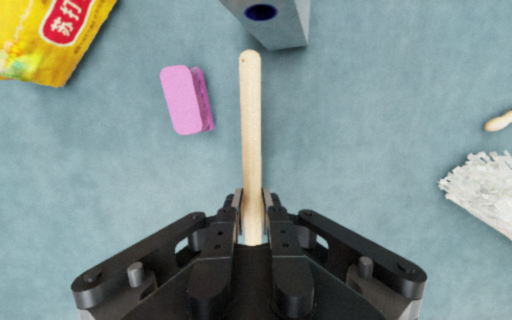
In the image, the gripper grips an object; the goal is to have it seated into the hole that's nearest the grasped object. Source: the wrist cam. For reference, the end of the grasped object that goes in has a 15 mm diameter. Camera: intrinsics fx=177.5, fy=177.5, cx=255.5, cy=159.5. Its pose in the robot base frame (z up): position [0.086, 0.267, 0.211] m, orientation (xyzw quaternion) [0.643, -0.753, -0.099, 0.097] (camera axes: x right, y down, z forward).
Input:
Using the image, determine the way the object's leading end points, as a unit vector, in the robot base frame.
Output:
[0.99, -0.14, 0.00]

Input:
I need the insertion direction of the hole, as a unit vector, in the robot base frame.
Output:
[0.99, -0.14, 0.00]

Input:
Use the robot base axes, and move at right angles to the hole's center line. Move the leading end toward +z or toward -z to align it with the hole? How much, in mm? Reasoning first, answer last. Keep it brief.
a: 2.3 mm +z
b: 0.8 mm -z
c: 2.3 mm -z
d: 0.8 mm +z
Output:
Move to the right ≈ 7.8 mm, along [-0.14, -0.99, 0.02]
Move further from the camera ≈ -2.1 mm, along [0.00, -0.02, -1.00]
z: 7.8 × 0.02 + -2.1 × -1.0 = 2.3 mm
Answer: a
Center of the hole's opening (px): [260, 13]
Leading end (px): [249, 50]
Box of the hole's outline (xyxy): [246, 4, 275, 20]
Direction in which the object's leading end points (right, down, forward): [-0.01, -0.96, -0.27]
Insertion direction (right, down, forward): [-0.01, -0.96, -0.27]
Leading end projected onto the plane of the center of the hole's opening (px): [248, 15]
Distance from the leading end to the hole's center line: 8.1 mm
